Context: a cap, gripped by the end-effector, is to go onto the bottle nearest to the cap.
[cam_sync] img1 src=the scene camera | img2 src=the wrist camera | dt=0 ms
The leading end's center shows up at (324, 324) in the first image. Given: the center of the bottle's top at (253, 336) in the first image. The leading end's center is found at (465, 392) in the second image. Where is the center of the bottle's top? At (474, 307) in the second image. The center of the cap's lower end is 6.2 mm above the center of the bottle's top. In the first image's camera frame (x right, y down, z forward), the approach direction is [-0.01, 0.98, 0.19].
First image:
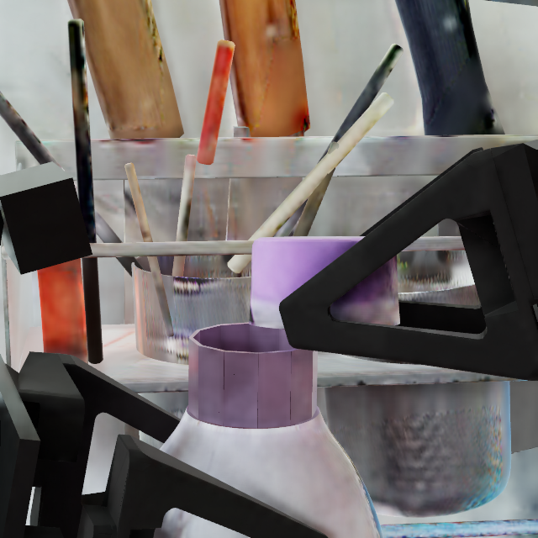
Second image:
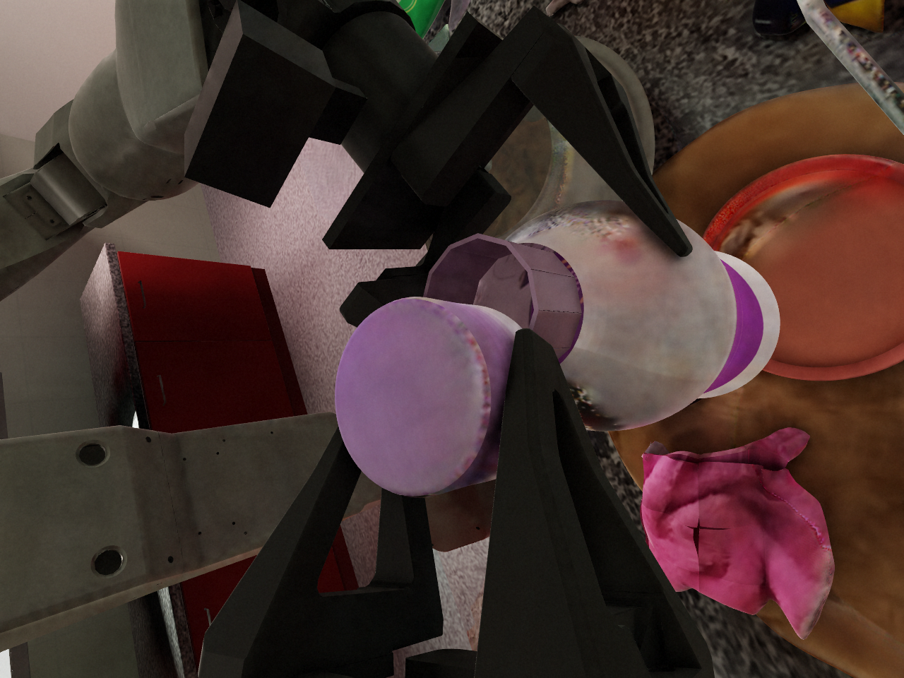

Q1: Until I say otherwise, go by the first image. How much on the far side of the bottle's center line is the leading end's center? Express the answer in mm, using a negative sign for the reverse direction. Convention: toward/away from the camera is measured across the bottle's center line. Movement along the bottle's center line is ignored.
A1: -6.9

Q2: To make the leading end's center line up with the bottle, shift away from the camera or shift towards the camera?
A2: Away

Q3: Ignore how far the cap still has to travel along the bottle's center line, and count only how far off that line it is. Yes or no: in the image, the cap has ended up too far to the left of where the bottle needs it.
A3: No

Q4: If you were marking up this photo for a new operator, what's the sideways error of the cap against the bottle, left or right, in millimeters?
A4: Right, 23.0 mm

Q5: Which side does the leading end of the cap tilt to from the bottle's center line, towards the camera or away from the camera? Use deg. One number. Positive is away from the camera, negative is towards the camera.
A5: -9

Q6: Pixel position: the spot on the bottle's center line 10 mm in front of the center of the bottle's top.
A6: (254, 307)

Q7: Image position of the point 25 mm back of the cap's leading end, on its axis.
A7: (324, 247)

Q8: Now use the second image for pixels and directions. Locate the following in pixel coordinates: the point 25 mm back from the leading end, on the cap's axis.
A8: (410, 395)

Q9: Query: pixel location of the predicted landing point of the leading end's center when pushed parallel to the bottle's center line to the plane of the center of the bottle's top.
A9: (478, 390)

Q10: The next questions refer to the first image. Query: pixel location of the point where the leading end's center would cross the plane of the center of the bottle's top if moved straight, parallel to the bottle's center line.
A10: (323, 343)

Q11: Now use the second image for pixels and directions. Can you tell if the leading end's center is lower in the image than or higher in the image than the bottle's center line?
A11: Lower

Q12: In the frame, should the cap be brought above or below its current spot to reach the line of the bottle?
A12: Above
